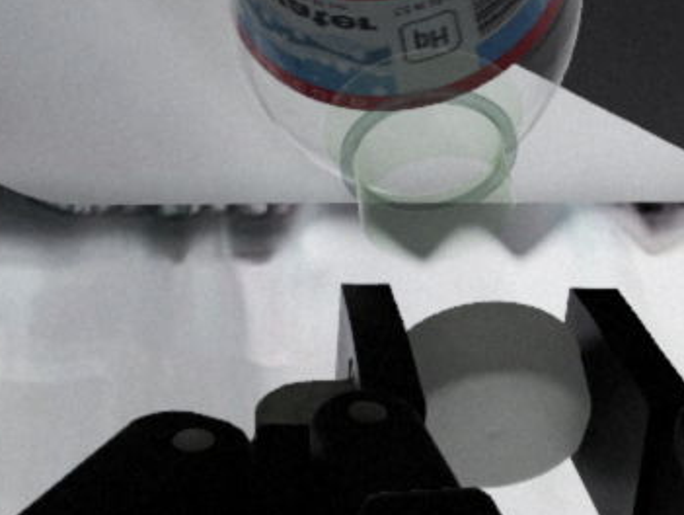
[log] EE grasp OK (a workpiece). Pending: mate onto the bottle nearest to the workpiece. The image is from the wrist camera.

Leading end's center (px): (480, 370)
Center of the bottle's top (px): (429, 160)
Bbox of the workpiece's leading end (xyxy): [382, 301, 580, 431]
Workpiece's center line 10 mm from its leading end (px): (491, 426)
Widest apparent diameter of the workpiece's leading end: 199 px
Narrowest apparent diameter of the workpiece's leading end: 128 px
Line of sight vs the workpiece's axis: 50°
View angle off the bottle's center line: 46°
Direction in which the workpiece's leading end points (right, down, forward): [-0.04, -0.71, 0.70]
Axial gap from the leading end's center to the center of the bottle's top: 40 mm
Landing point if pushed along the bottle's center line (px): (445, 165)

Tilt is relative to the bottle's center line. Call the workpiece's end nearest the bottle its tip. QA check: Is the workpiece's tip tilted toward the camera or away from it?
The tip is tilted 7° away from the camera.

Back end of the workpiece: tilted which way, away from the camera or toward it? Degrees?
Toward the camera, 7°

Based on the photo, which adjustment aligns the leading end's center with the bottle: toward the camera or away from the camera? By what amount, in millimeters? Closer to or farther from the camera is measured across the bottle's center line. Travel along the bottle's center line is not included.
Toward, 2 mm
